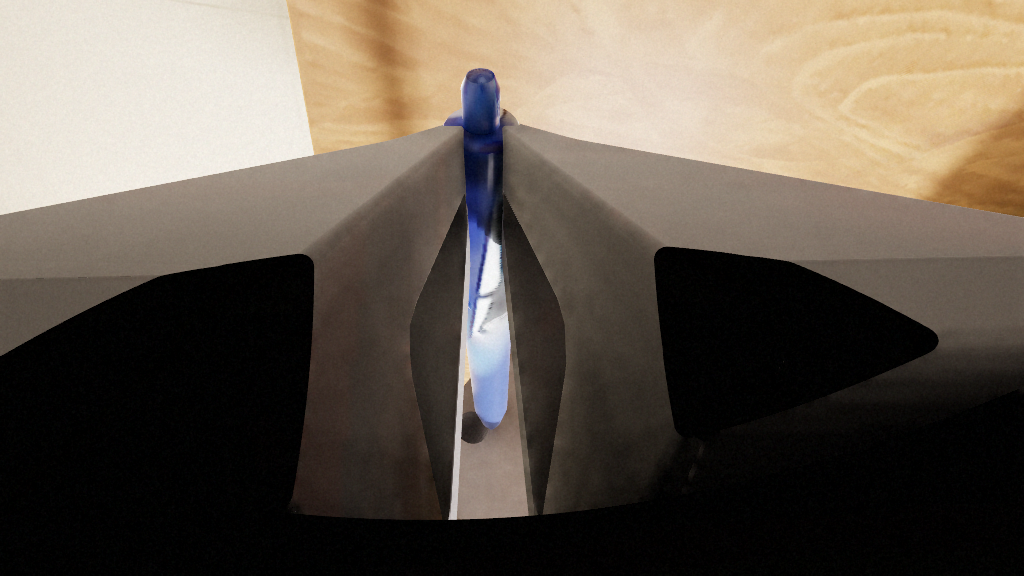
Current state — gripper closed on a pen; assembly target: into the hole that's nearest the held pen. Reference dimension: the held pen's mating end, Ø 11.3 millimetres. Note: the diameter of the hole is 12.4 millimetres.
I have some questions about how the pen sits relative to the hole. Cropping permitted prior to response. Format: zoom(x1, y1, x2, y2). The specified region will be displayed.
zoom(430, 340, 570, 480)
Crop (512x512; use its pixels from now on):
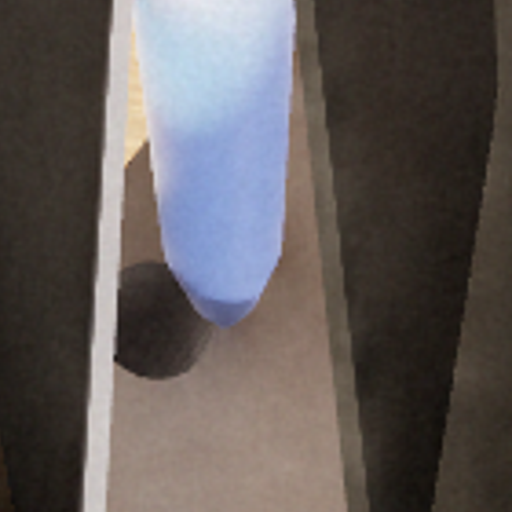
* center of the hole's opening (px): (155, 319)
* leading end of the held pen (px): (225, 316)
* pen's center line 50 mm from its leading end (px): (217, 100)
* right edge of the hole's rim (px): (214, 325)
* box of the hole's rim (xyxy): [95, 261, 214, 379]
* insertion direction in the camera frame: [-0.28, 0.59, 0.76]

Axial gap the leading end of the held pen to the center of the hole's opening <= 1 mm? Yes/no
yes
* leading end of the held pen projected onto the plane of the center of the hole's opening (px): (224, 318)
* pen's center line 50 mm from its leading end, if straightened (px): (375, 93)

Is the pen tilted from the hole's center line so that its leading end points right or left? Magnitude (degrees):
right, 14.8°

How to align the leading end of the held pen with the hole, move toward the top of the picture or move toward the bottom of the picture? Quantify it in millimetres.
down, 1 mm

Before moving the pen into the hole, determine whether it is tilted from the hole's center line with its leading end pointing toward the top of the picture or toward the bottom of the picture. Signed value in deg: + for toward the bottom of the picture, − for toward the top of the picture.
-1.9

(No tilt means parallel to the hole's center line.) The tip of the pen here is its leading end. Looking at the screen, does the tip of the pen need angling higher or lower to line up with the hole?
Lower
